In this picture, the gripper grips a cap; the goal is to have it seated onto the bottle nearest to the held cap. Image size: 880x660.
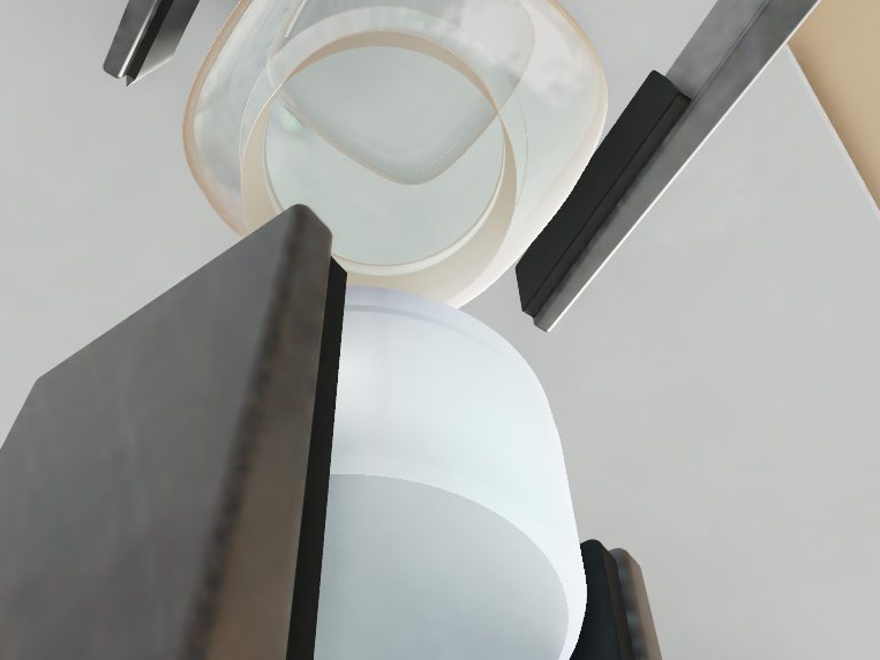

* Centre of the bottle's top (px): (378, 189)
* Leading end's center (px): (352, 451)
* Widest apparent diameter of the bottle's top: 277 px
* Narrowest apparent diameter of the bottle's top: 270 px
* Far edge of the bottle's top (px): (361, 319)
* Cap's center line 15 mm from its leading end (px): (349, 576)
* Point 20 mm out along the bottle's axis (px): (371, 232)
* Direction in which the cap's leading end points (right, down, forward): [0.02, -0.61, 0.79]
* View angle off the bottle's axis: 13°
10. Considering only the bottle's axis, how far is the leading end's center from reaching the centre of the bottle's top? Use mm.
Unclear from nearly end-on: roughly 26 to 39 mm. A side view would help.
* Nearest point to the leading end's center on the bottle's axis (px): (365, 277)
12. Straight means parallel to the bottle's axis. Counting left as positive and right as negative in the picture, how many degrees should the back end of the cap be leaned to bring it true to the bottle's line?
4°
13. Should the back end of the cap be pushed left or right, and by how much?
Left, 4°
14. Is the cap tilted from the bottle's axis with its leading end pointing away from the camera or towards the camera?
Towards
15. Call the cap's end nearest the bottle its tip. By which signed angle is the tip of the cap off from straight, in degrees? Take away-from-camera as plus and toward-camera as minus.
-16°
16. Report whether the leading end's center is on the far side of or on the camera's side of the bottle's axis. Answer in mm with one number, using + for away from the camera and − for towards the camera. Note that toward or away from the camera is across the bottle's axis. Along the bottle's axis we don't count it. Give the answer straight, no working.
17.0
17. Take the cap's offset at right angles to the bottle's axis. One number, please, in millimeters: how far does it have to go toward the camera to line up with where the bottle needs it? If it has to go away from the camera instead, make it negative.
+17.0 mm
